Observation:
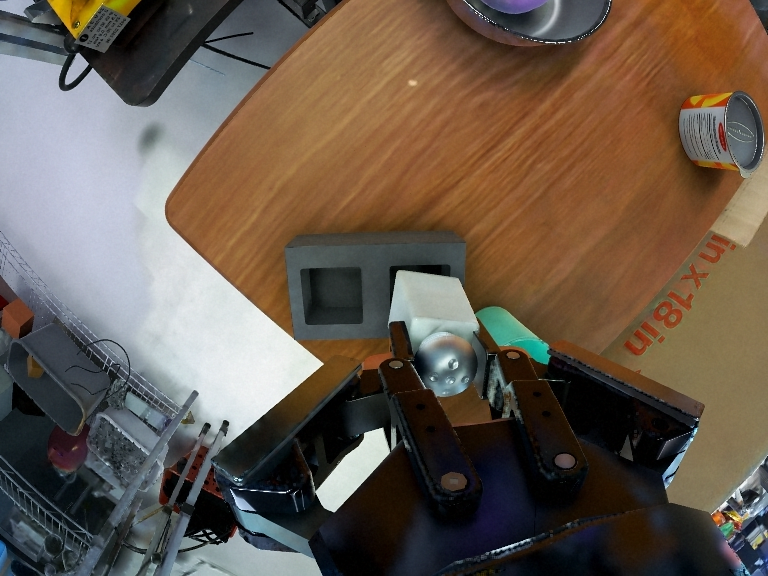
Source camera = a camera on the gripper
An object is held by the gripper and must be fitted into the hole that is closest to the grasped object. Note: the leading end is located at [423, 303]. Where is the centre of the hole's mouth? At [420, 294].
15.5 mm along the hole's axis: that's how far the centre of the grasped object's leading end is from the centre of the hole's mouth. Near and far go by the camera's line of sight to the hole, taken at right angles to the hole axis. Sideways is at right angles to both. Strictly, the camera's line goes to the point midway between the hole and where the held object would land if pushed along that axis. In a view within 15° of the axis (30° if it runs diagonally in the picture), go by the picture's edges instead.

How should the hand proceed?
Turn the object 10° anticlockwise, as seen from its rear end. Then slide it straight in.
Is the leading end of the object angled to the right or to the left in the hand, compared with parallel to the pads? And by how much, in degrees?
right, 1°
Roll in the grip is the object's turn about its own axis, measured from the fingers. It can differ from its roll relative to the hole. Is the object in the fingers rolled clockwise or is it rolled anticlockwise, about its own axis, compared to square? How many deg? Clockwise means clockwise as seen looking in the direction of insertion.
clockwise, 10°
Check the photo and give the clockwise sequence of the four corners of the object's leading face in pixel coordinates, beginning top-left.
[396, 268], [459, 277], [446, 334], [387, 327]
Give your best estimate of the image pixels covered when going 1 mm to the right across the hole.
1.7
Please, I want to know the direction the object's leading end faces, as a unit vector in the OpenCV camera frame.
[-0.03, -0.32, 0.95]
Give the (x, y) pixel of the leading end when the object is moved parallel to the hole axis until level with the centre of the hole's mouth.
[419, 294]
